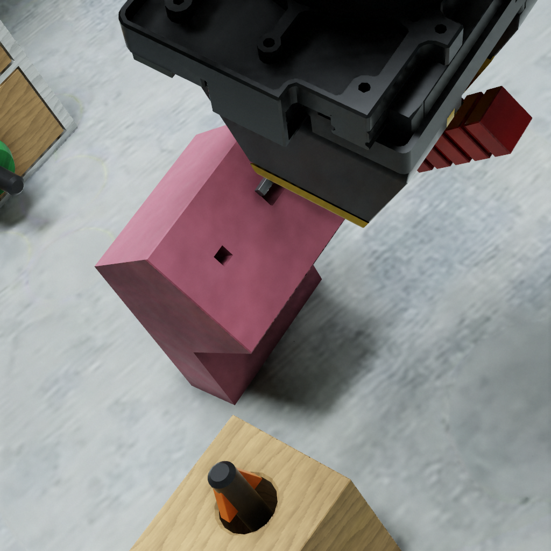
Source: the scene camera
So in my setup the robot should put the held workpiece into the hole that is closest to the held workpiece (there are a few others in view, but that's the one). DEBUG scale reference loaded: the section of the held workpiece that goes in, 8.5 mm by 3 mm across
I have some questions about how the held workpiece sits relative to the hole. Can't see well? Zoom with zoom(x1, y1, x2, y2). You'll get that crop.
zoom(230, 140, 330, 240)
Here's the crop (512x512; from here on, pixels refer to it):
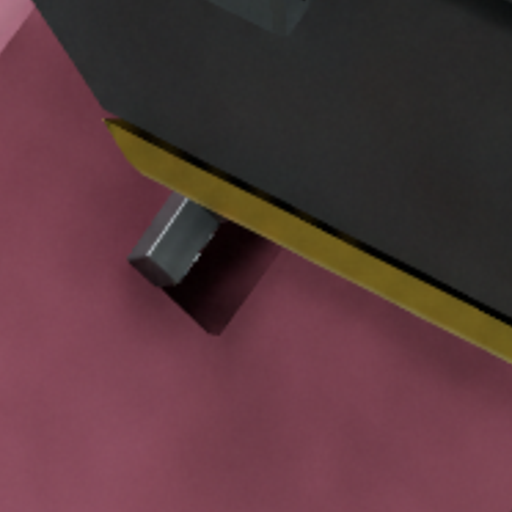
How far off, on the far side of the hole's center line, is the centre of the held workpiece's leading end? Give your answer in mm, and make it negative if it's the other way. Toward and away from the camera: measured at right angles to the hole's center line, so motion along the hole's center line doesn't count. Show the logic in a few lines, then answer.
Leading end at [175, 224], hole at [231, 232]
Gap along the axis ≈ 0.4 mm
Pushed straight in, it lands at [172, 225]
Its miss has a component of 56.3 px toward the camera
Scale that way ≈ 13.82 px/mm
Offset = 56.3 / 13.82 = 4.1 mm
Answer: -4.1
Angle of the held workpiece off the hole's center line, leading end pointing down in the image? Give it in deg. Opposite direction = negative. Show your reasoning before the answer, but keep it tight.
Leading end at [175, 224]
10 mm back along its center line: [252, 206]
If it were straight, that would be at [251, 207]
The difference has a component of 1.1 px up in the image
At about 16.25 px/mm, that's 1.1 / 16.25 = 0.1 mm
Its back end leans asin(0.1 / 10) = 1° that way, so its leading end points down in the image
Answer: 1
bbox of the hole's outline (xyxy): [140, 124, 321, 340]
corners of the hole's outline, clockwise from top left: [247, 124], [321, 195], [215, 340], [140, 269]
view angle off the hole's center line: 29 degrees
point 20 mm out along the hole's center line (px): [389, 198]
